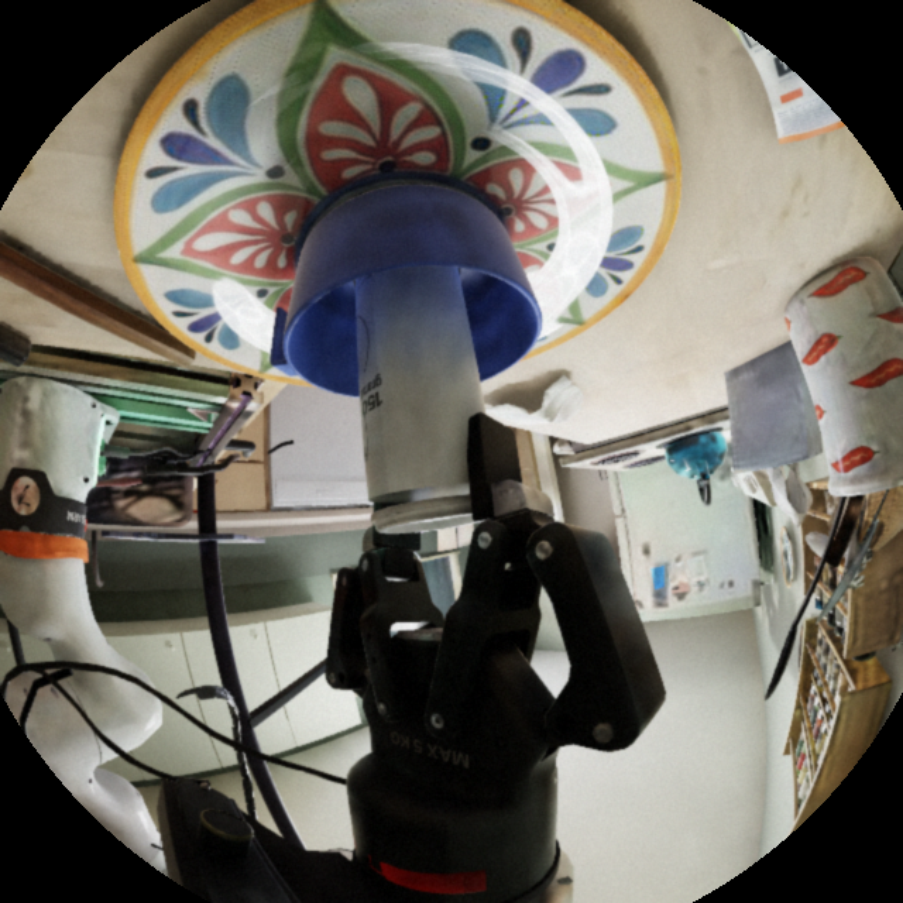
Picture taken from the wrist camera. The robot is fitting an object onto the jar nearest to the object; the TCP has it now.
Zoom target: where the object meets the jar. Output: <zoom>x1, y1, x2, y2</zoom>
<zoom>270, 390, 520, 640</zoom>
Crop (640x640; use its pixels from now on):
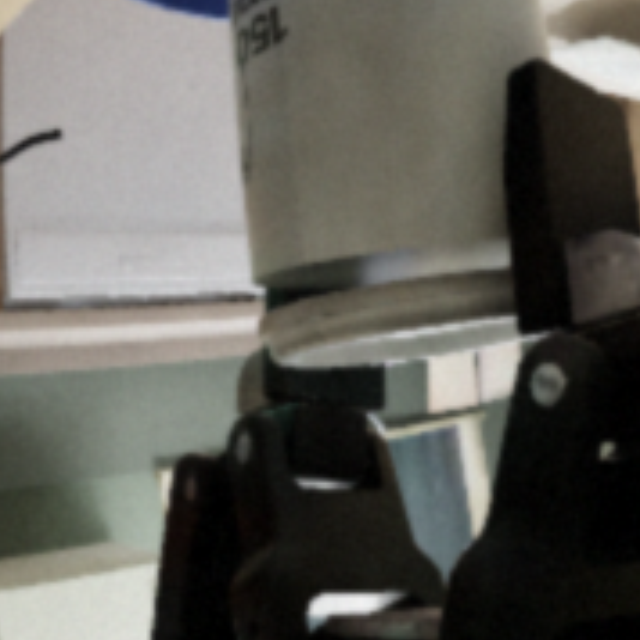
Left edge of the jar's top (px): (254, 287)
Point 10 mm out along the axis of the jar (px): (427, 333)
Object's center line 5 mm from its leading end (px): (432, 337)
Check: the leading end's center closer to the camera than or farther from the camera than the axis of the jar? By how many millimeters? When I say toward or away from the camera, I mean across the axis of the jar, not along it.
Can't tell exactly from this view: somewhere between 15 mm closer and 9 mm farther. A closer look or another angle would help.
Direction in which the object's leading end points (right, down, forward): [-0.15, -0.95, 0.29]
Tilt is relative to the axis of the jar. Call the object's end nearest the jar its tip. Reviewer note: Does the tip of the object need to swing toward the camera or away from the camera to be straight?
The tip needs to swing 5° toward the camera.
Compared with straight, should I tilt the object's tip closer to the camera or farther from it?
Closer to the camera.
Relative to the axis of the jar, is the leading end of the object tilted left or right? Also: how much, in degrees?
1 degree left
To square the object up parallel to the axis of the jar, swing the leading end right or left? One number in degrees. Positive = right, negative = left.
1
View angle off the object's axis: 82 degrees
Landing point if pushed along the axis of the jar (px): (422, 266)
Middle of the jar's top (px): (418, 267)
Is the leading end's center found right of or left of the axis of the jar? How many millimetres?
1 mm right
